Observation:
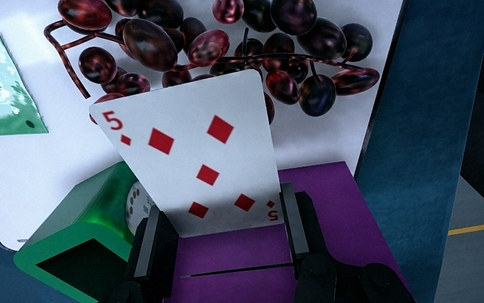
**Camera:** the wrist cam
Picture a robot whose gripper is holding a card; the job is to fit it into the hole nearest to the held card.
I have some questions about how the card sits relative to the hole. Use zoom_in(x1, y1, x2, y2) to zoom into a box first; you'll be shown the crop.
zoom_in(100, 0, 400, 300)
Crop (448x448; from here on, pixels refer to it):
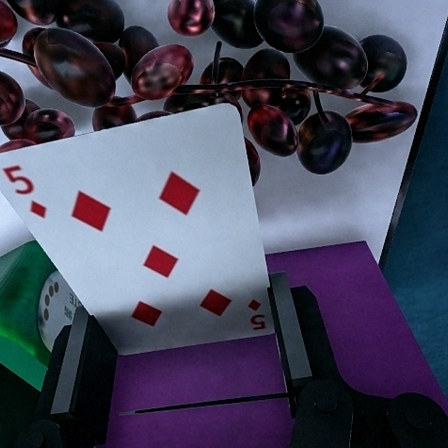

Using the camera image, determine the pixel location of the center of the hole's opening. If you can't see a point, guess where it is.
x=217, y=402

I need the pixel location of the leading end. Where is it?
x=196, y=344

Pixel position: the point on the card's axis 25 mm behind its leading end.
x=177, y=301

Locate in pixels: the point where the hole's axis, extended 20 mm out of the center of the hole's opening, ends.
x=206, y=366

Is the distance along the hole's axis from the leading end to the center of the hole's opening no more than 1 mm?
no

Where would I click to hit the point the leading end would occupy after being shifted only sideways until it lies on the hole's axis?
x=209, y=375

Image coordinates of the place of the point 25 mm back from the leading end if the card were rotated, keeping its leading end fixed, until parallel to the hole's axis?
x=181, y=292

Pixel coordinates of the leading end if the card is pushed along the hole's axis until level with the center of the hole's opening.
x=204, y=370

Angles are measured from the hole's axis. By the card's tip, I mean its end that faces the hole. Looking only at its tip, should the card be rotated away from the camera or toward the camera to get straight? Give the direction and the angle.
Toward the camera, 7°

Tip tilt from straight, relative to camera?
7° away from the camera.

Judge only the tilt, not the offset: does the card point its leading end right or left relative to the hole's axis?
right

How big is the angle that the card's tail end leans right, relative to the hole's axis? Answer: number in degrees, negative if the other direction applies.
-4

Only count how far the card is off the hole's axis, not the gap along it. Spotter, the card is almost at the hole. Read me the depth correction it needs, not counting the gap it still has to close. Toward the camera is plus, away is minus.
+13.6 mm

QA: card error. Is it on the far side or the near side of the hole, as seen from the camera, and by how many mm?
Far side, 13.6 mm
